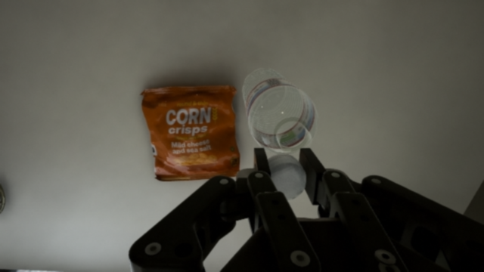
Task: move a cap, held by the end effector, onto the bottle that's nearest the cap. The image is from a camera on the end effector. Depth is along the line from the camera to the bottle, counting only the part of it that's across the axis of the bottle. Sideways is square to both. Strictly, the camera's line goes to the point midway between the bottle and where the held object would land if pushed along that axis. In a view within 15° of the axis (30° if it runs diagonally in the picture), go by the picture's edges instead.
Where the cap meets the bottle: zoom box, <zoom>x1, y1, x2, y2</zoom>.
<zoom>200, 80, 340, 220</zoom>
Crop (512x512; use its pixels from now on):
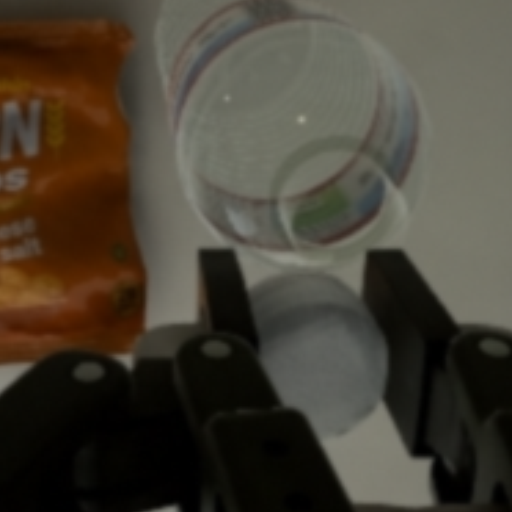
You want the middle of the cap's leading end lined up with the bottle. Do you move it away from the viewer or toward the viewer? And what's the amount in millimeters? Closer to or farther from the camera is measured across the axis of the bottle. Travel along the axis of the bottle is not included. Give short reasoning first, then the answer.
Leading end at (297, 339), bottle at (334, 201)
Gap along the axis ≈ 34.7 mm
Pushed straight on, it lands at (267, 258)
Its miss has a component of 22.3 px away from the viewer
Scale that way ≈ 4.01 px/mm
Offset = 22.3 / 4.01 = 5.6 mm
Final answer: Toward, 5.6 mm
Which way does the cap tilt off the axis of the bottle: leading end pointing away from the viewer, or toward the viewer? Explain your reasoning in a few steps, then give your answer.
Leading end at (297, 339)
10 mm back along its center line: (308, 363)
If it were straight, that would be at (308, 368)
The difference has a component of 4.0 px toward the viewer
At about 4.71 px/mm, that's 4.0 / 4.71 = 0.8 mm
Its back end leans asin(0.8 / 10) = 5° that way, so its leading end points away from the viewer
Final answer: Away
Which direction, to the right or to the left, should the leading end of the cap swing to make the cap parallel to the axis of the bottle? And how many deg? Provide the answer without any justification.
Right, 2°
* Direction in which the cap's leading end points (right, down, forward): [-0.05, -0.29, 0.95]
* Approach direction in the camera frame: [-0.05, -0.38, 0.92]
